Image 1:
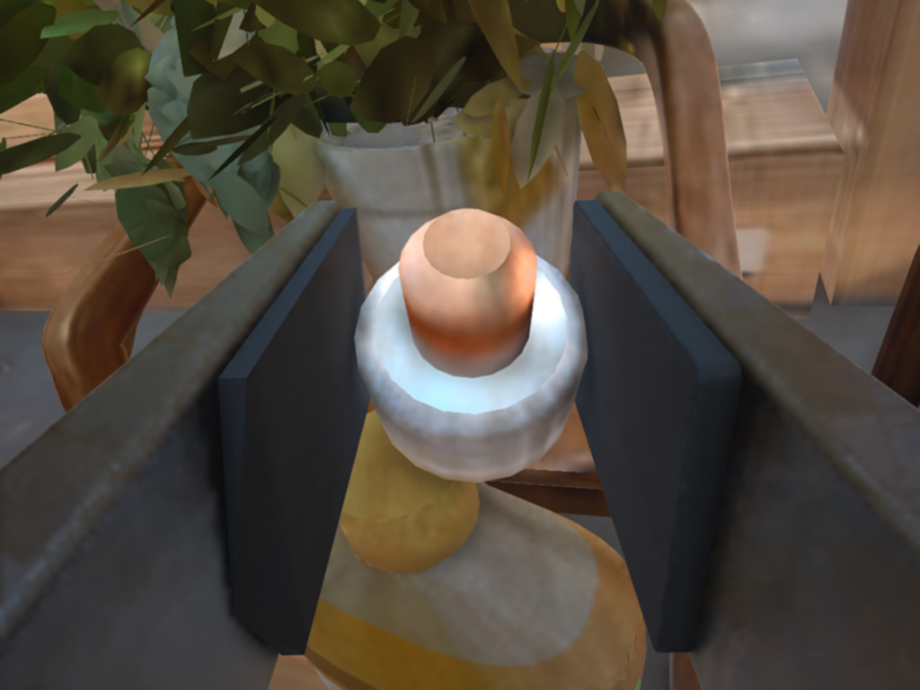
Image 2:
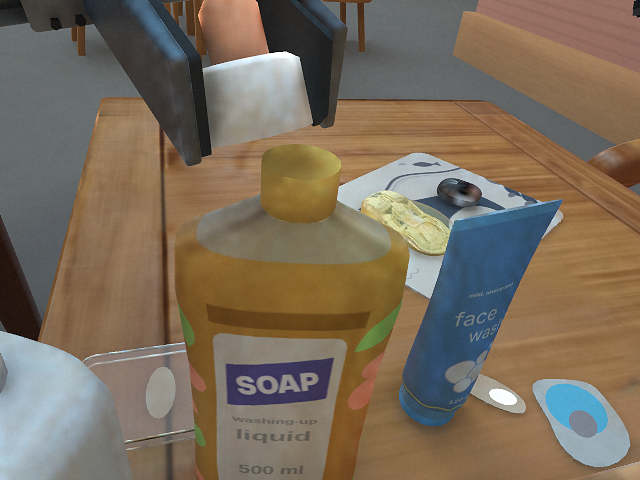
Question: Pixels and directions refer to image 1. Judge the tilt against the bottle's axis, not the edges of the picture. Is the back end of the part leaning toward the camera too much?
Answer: Yes

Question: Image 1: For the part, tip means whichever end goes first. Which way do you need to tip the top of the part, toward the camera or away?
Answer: away

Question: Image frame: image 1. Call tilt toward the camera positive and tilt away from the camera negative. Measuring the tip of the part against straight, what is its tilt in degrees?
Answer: -23.8°

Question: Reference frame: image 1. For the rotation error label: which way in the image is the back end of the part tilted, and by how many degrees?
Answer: Right, 1.5°

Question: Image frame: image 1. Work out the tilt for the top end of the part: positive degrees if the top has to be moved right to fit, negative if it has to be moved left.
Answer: -1.5°

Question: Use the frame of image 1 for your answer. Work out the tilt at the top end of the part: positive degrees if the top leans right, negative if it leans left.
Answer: +1.5°

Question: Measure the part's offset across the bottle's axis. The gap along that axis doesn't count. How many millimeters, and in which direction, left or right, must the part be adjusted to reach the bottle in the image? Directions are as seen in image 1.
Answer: 15.8 mm, left

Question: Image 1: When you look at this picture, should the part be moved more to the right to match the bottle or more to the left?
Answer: left

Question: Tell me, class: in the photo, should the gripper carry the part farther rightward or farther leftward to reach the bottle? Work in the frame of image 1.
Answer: It should carry it farther leftward.
